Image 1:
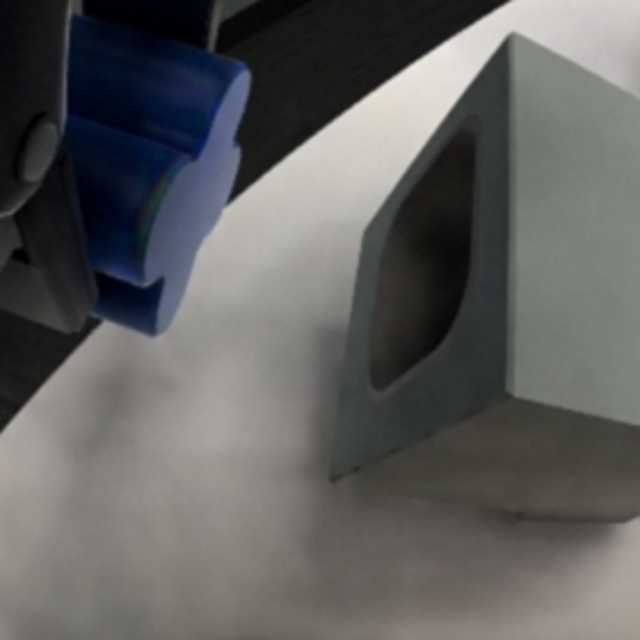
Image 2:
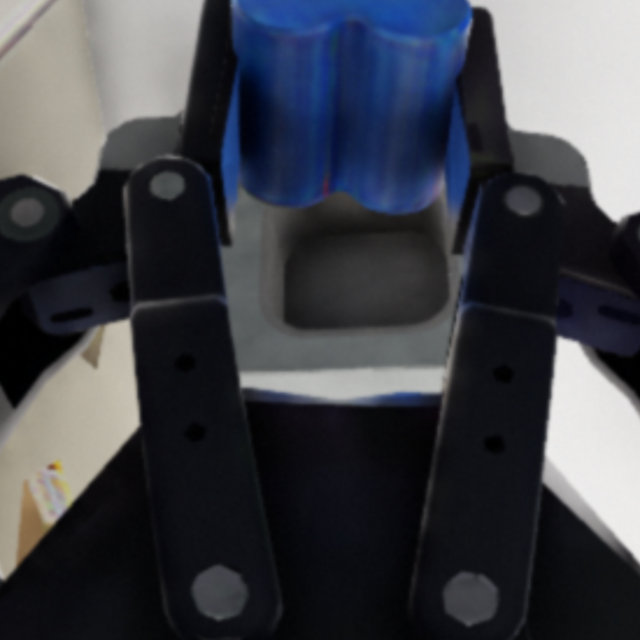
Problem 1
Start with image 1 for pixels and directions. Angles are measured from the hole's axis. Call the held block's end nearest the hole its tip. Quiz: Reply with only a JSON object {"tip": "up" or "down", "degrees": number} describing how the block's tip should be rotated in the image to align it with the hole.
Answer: {"tip": "up", "degrees": 3}

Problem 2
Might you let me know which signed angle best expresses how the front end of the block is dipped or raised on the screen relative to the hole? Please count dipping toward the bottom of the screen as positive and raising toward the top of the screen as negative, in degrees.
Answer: +3°

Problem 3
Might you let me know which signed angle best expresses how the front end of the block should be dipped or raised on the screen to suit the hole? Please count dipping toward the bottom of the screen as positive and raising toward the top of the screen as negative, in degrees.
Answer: -3°

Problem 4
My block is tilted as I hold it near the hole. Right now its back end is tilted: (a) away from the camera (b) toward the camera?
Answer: a

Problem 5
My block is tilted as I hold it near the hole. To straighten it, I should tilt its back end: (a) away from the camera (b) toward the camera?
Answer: b

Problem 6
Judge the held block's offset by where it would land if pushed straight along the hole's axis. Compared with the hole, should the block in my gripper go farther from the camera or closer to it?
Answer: It should go closer to the camera.

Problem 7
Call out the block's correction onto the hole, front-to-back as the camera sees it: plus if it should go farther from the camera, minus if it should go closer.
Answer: -1.8 mm

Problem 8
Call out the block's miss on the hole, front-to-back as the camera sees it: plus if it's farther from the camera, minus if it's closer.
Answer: +1.8 mm

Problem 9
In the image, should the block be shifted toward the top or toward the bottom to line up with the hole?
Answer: Toward the top

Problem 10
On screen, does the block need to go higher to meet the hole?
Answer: Yes
